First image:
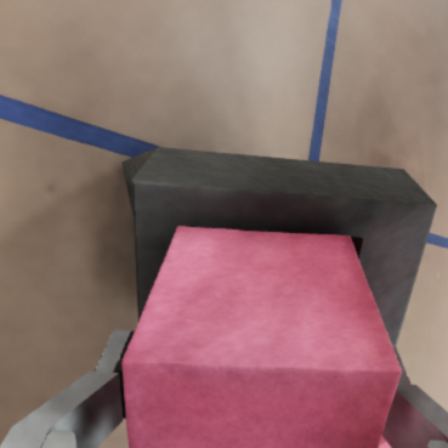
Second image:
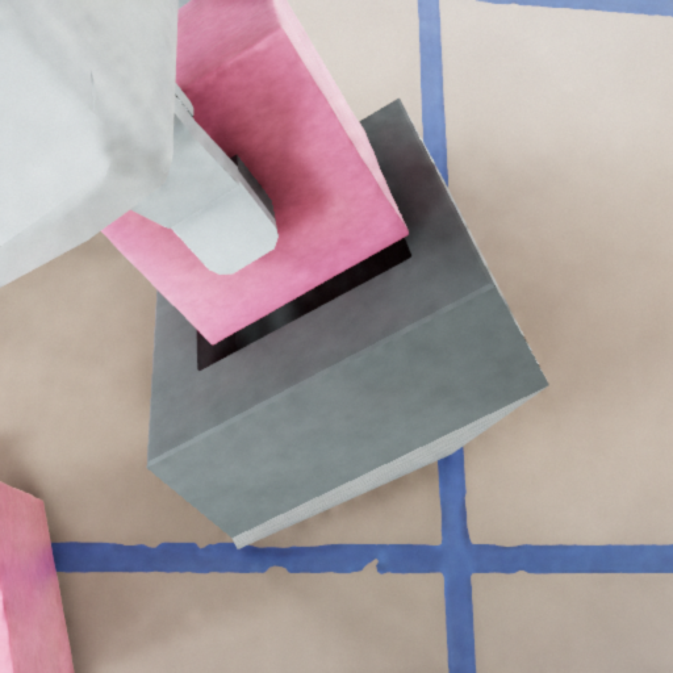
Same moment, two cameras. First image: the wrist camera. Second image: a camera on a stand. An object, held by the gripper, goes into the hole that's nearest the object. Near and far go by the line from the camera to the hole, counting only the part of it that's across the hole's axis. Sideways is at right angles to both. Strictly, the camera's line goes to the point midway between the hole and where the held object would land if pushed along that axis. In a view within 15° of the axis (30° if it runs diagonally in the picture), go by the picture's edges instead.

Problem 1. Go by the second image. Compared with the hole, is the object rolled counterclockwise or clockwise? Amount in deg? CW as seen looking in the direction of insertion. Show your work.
Across its leading end, its midline runs from (209, 283) to (386, 177)
Matched to the hole, that would run from (209, 282) to (386, 177)
So it's rolled about 0°
Answer: 0 deg
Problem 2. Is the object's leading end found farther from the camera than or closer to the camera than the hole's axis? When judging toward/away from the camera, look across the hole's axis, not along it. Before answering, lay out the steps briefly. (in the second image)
The second image: leading end at (295, 231), hole at (288, 248)
The first image: leading end at (257, 299), hole at (265, 305)
Let g be the gap along the axis, d the offset away from the second image's camera, and s the offset to the right in the second image
s ≈ 4.2 mm
In the second image it looks 2.6 mm out along the axis: 0.86 g + 0.51 d - 0.01 s = 2.6
In the first image it looks -2.8 mm across the axis (right is positive): -0.99 d - 0.15 s = -2.8
Solving: g = 1.8 mm, d = 2.2 mm
Answer: farther
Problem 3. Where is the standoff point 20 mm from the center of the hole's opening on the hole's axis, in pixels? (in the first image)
(265, 344)
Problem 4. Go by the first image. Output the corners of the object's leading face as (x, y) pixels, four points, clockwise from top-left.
(174, 223), (350, 234), (325, 362), (176, 357)
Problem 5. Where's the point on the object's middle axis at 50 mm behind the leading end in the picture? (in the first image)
(256, 426)
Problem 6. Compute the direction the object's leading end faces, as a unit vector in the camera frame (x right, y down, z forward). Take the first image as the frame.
[-0.06, -0.43, 0.90]
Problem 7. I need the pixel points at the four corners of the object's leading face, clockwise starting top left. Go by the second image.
(206, 229), (366, 130), (410, 235), (212, 349)
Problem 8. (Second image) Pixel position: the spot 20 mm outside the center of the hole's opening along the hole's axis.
(249, 195)
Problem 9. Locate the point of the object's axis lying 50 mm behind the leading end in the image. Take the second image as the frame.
(184, 87)
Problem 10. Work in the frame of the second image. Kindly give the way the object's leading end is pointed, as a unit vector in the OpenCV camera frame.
[0.50, 0.61, 0.61]
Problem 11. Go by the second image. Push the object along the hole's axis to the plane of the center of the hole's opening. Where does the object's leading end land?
(298, 236)
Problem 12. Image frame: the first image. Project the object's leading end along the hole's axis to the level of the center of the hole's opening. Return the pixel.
(257, 296)
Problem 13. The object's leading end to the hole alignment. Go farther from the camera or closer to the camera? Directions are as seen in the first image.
farther
